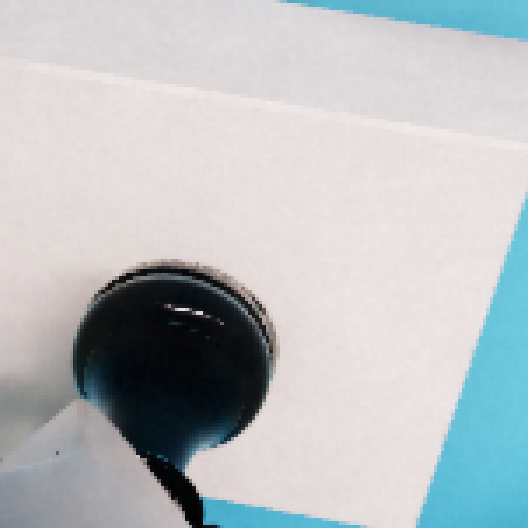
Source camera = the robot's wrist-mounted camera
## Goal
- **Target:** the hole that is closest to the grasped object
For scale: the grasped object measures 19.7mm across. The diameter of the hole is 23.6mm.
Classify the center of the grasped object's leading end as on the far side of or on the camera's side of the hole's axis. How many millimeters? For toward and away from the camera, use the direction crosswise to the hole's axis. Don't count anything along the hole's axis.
13.8 mm to the camera's side

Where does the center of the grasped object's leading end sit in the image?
[178, 340]

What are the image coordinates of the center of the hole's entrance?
[180, 344]

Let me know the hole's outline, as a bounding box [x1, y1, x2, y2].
[84, 260, 278, 420]

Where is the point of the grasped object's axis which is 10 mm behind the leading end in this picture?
[160, 400]

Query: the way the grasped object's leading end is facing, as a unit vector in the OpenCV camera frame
[0.16, -0.67, 0.72]

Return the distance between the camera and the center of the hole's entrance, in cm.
14.0 cm

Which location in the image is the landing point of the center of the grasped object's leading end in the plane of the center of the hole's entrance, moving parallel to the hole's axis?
[205, 249]
